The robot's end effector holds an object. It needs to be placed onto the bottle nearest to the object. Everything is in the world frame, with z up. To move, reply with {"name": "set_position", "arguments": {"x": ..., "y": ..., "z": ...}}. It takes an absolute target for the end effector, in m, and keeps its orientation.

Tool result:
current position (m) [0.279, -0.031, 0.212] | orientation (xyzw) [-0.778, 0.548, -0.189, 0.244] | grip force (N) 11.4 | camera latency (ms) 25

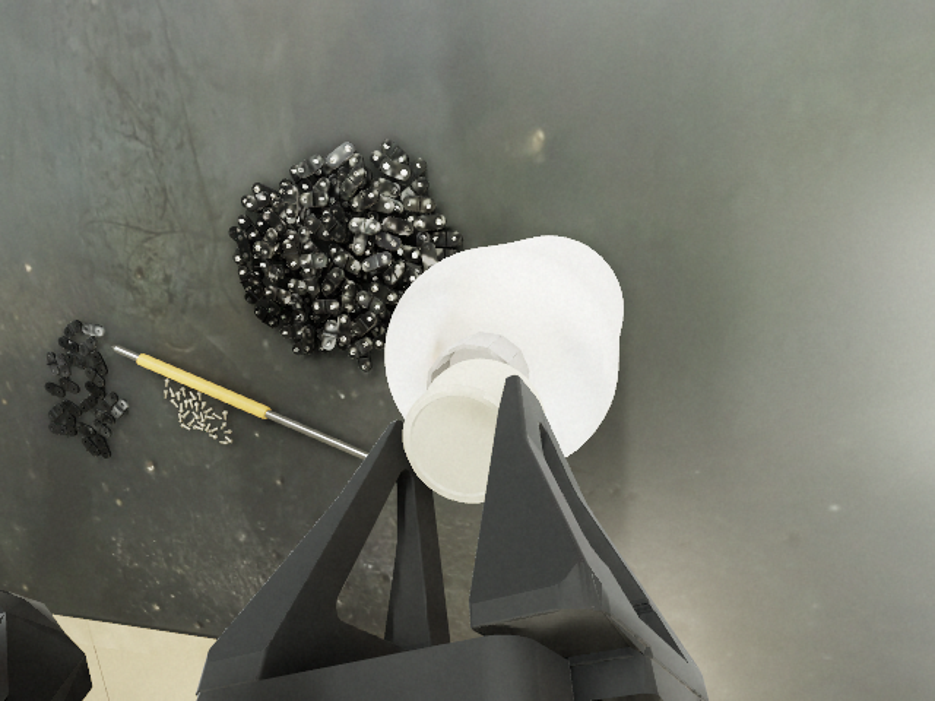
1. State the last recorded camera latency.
25 ms

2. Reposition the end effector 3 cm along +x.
{"name": "set_position", "arguments": {"x": 0.309, "y": -0.031, "z": 0.212}}
